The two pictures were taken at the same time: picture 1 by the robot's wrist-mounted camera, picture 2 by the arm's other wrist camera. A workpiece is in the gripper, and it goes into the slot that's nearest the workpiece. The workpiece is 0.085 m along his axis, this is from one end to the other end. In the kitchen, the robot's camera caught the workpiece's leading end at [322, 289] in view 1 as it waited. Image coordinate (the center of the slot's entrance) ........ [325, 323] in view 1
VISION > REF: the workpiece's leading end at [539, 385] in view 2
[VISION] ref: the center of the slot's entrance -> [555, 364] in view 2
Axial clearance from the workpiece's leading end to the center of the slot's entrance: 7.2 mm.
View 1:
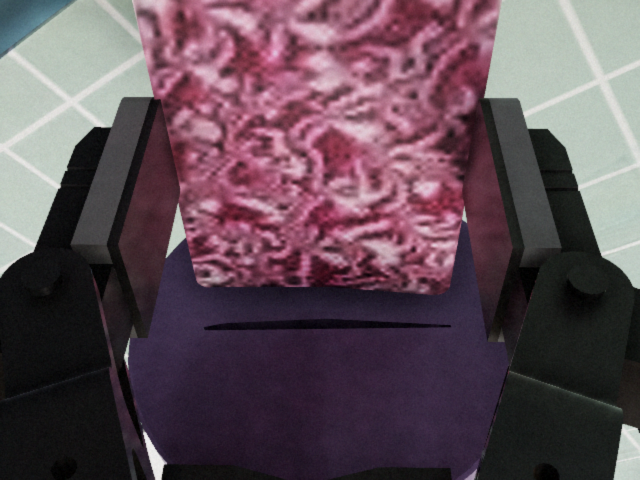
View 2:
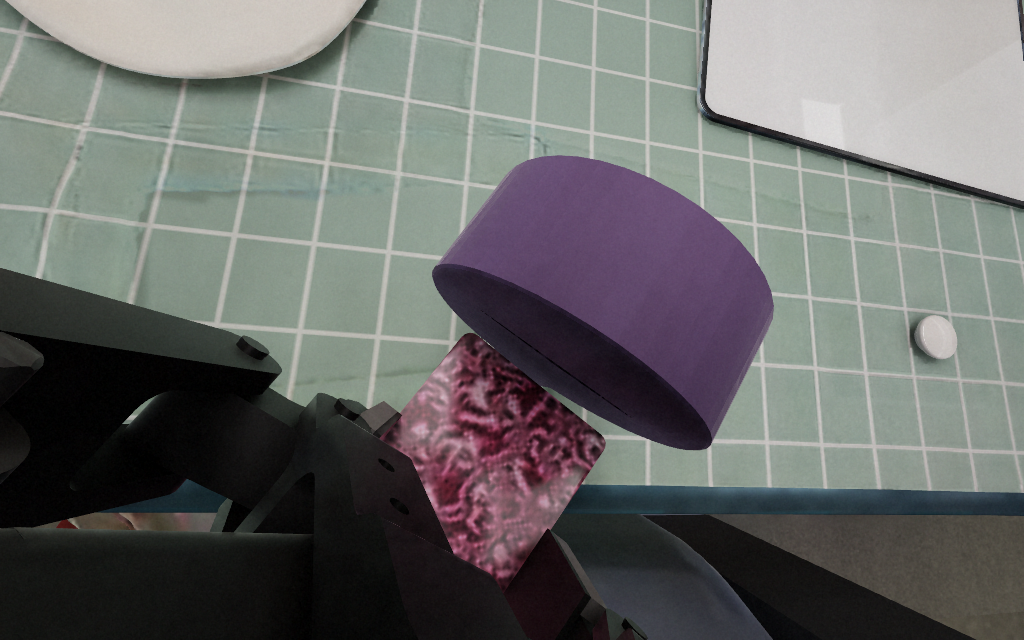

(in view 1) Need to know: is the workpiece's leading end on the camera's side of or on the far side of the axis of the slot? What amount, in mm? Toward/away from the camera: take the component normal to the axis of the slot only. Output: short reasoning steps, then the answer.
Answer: View 1: leading end at [322, 289], slot at [325, 323]
View 2: leading end at [539, 385], slot at [555, 364]
Let g be the gap along the axis, d the offset away from view 1's camera, and s the offset to the right in view 1
s ≈ 0.3 mm
In view 1 it looks 7.8 mm out along the axis: 0.54 g + 0.84 d = 7.8
In view 2 it looks 8.0 mm out along the axis: 0.98 g + 0.2 d - 0.02 s = 8.0
Solving: g = 7.2 mm, d = 4.6 mm
Answer: Far side, 4.6 mm
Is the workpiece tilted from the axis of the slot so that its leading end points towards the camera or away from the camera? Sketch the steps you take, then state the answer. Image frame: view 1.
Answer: If it were straight, the workpiece would be seen about 35° from end-on
It's seen about 39° from end-on
Its rear end leans 39 - 35 = 4° away from the camera, so its leading end points towards the camera
Answer: Towards
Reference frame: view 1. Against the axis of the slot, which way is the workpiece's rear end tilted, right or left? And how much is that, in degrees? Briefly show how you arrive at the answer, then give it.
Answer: Leading end at [322, 289]
50 mm back along its center line: [319, 107]
If it were straight, that would be at [301, 121]
The difference has a component of 19.4 px right
At about 5.81 px/mm, that's 19.4 / 5.81 = 3.3 mm
Its rear end leans asin(3.3 / 50) = 4° that way, so its leading end points left
Answer: Right, 4°
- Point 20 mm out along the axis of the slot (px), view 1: [319, 271]
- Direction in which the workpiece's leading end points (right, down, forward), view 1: [0.01, 0.68, 0.73]
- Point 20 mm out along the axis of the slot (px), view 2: [519, 421]
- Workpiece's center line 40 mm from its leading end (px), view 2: [457, 495]
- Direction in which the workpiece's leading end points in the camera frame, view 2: [0.61, -0.77, 0.17]
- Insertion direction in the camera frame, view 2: [0.55, -0.80, 0.24]
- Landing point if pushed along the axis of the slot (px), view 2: [552, 365]
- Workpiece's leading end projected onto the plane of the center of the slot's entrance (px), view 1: [324, 306]
